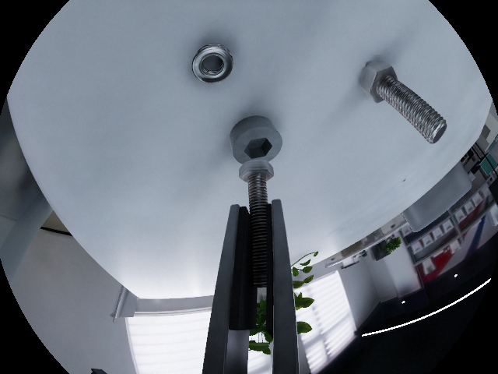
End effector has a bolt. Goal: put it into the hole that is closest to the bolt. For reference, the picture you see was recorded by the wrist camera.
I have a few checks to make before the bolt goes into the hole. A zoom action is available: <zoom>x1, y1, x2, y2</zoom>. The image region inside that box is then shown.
<zoom>130, 50, 410, 330</zoom>
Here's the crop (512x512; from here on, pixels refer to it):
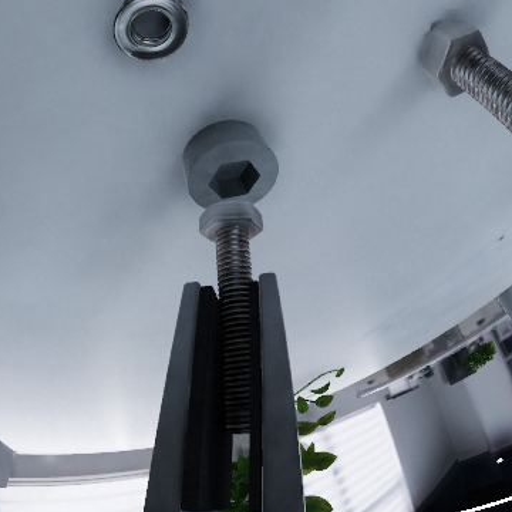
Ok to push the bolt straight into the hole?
No. Swing the bolt's tail end 13.4° to the right and 9.0° toward the viewer, pivoting on its leading end. Shift the bolt 5 mm to the right and 10 mm away from the viewer. Then push it straight in.
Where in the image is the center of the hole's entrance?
(234, 180)
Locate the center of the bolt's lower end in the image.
(230, 214)
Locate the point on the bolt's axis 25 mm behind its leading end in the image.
(236, 297)
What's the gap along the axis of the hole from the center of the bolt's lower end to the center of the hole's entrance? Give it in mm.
22 mm
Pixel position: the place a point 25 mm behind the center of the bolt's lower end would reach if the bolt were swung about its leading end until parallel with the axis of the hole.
(255, 287)
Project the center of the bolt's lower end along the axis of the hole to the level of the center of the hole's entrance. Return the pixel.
(213, 167)
